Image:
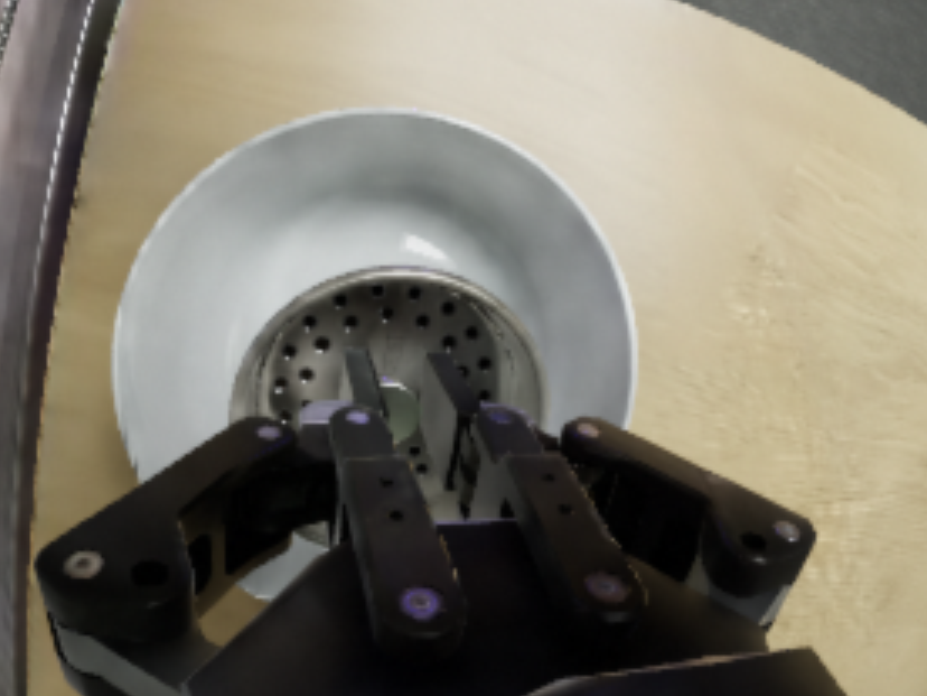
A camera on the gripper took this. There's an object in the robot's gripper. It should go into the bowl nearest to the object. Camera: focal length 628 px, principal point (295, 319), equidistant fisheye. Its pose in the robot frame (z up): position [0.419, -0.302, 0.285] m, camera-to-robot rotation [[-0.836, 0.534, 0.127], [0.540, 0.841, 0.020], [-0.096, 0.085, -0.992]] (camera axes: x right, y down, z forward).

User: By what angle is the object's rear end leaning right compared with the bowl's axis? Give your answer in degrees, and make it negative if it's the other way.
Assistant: 3.0
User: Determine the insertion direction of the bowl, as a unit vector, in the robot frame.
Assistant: [0.00, 0.00, -1.00]
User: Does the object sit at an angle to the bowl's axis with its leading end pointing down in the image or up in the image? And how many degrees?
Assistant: Up, 14.1 deg
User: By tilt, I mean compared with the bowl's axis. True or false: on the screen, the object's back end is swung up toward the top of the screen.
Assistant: False
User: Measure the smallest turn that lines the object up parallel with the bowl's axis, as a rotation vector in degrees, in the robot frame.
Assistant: [13, -5, 0]
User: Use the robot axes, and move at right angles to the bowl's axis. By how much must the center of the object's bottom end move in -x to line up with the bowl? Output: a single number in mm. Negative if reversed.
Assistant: -2.2
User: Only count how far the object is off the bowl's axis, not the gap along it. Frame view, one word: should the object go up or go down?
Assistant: down
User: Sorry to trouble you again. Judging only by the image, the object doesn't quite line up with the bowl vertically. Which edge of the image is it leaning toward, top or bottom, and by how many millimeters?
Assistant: Top, 3.0 mm
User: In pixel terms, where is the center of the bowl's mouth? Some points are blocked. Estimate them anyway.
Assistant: (378, 382)
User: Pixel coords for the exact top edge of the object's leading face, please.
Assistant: (389, 274)
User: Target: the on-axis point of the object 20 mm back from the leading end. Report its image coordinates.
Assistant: (391, 423)
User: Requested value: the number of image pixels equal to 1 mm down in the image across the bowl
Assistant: 3.1
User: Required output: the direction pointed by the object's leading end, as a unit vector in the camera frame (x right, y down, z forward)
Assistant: [0.04, -0.33, 0.94]
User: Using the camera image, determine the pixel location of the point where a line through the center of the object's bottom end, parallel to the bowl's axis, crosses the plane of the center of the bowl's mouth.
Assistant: (381, 373)
